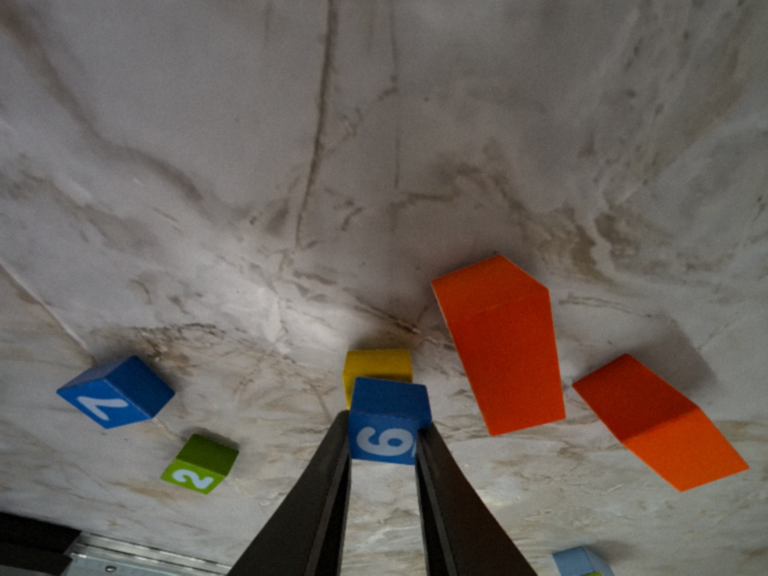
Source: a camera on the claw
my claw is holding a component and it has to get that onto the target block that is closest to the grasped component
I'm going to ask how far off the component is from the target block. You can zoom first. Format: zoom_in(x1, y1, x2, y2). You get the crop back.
zoom_in(320, 360, 460, 500)
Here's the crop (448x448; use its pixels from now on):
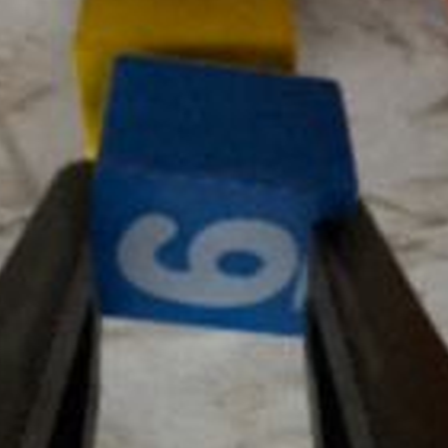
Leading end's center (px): (210, 139)
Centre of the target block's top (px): (187, 124)
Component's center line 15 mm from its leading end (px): (209, 259)
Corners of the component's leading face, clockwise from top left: (113, 46), (342, 74), (295, 220), (92, 197)
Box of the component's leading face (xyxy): [92, 46, 342, 220]
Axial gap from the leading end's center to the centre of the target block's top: 0.0034 m
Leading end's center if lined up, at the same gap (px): (187, 147)
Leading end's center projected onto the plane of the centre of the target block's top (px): (210, 116)
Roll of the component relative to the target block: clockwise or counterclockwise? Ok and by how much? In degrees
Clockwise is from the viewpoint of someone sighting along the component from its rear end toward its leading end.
Clockwise, 11°
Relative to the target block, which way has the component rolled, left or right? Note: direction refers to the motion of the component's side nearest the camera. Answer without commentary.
Right
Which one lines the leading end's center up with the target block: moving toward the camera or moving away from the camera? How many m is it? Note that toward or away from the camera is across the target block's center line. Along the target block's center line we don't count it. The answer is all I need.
Away, 0.0016 m
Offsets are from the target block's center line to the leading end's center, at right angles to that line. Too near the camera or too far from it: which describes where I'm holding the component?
Too near the camera.
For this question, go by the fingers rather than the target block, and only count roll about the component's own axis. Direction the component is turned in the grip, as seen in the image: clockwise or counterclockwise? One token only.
clockwise
